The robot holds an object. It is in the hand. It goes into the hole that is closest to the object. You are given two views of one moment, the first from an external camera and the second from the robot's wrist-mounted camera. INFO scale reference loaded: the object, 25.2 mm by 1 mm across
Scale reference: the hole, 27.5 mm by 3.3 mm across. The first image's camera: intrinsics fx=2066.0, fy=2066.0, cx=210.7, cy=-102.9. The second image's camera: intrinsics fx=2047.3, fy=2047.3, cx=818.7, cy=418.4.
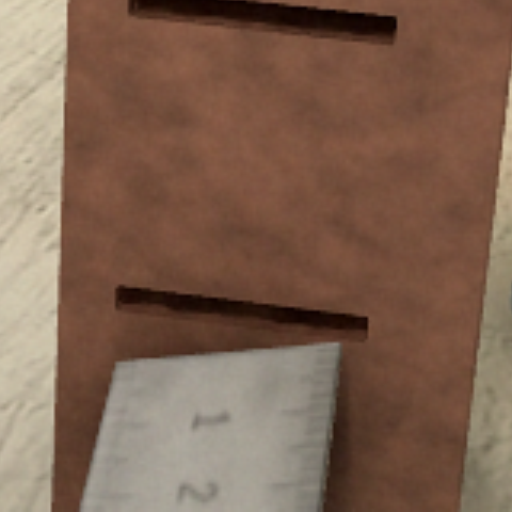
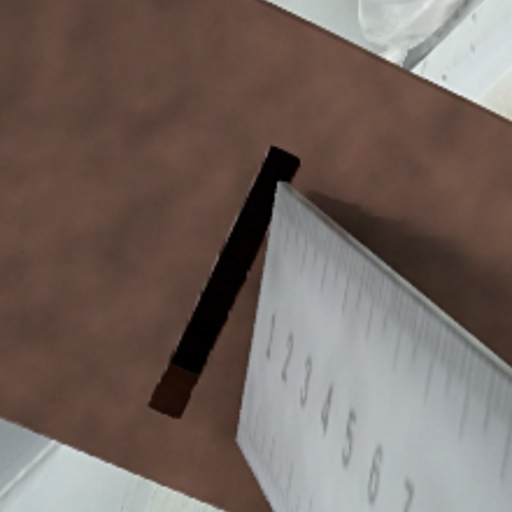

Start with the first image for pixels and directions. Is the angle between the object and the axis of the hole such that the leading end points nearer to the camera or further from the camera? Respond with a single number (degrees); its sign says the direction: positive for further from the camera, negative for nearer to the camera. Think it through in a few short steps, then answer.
Leading end at (227, 354)
10 mm back along its center line: (215, 421)
If it were straight, that would be at (214, 408)
The difference has a component of 13.7 px further from the camera
At about 8.05 px/mm, that's 13.7 / 8.05 = 1.7 mm
Its rear end leans asin(1.7 / 10) = 10° that way, so its leading end points nearer to the camera
Answer: -10
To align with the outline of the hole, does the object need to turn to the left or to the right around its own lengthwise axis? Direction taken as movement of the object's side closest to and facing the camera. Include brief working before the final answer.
Across its leading end, its midline runs from (118, 364) to (340, 345)
Matched to the hole, that would run from (114, 341) to (342, 368)
So it's rolled about 15° to the left
Answer: Right
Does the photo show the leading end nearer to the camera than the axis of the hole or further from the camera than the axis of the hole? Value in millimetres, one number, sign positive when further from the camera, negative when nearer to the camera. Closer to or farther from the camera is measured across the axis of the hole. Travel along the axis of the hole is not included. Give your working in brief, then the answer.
Leading end at (227, 354), hole at (240, 314)
Gap along the axis ≈ 1.7 mm
Pushed straight in, it lands at (229, 346)
Its miss has a component of 33.7 px further from the camera
Scale that way ≈ 7.85 px/mm
Offset = 33.7 / 7.85 = 4.3 mm
Answer: 4.3
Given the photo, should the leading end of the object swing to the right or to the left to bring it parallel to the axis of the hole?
Right
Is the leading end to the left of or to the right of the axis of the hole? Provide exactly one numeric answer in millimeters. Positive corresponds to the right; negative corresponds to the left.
-0.3
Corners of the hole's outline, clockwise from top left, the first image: (116, 285), (368, 316), (366, 343), (115, 311)
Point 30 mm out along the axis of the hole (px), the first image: (199, 484)
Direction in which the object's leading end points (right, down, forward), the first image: [0.14, -0.51, 0.85]
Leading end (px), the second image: (261, 313)
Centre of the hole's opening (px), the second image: (224, 283)
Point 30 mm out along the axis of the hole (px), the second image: (205, 322)
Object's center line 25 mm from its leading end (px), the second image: (302, 367)
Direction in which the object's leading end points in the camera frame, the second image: [-0.38, -0.23, 0.90]
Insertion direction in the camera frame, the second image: [-0.23, -0.17, 0.96]
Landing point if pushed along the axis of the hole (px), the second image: (262, 311)
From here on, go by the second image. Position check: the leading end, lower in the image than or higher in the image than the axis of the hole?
Lower
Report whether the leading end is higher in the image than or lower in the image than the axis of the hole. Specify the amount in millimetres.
2.7 mm lower
